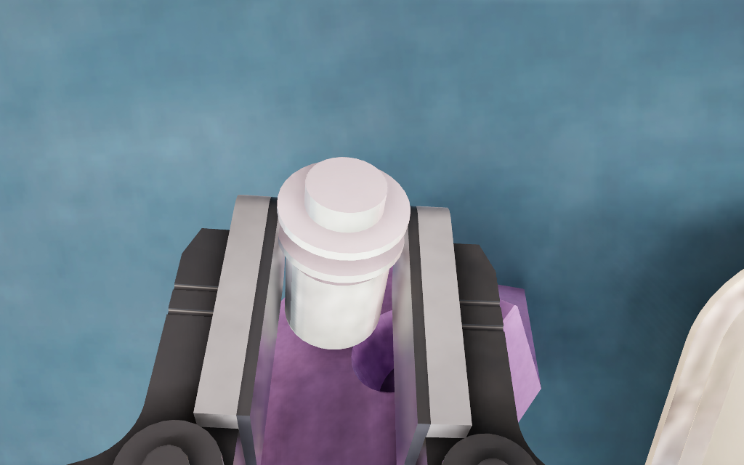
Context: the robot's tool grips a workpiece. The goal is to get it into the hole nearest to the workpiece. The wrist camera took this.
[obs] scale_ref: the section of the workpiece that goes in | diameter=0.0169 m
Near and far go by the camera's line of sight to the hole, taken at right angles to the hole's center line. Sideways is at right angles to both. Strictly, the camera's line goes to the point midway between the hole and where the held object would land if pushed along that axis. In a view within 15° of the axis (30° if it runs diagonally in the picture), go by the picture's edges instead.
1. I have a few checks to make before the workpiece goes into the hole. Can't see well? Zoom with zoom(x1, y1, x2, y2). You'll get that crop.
zoom(170, 45, 590, 465)
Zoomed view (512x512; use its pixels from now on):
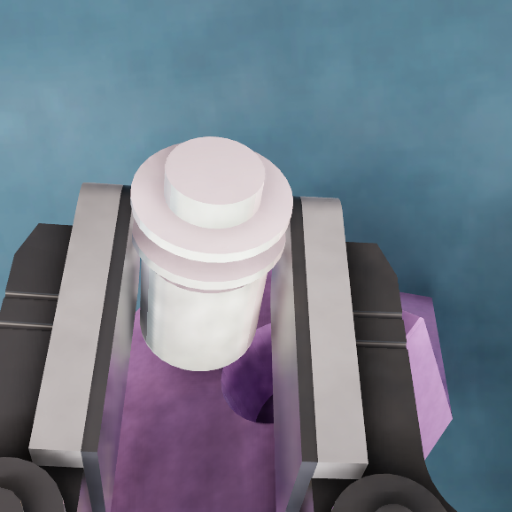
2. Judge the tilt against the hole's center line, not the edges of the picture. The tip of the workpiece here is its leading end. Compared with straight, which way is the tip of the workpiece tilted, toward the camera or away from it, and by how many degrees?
Away from the camera, 13°
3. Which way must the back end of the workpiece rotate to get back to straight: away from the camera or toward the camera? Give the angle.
Away from the camera, 13°
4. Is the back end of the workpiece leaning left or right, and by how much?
Right, 22°
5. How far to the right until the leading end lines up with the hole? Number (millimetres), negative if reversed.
8
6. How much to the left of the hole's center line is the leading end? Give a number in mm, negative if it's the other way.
8
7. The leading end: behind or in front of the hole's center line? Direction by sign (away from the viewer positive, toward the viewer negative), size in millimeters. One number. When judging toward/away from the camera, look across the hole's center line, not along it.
6
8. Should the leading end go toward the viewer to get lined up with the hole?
yes
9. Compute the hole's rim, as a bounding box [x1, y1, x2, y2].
[220, 320, 338, 423]
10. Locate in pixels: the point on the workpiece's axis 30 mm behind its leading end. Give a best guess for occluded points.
[214, 178]
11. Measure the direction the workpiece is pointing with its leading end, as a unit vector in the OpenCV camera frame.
[-0.11, 0.69, 0.72]
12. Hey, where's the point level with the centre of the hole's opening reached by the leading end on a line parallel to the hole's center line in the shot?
[220, 366]
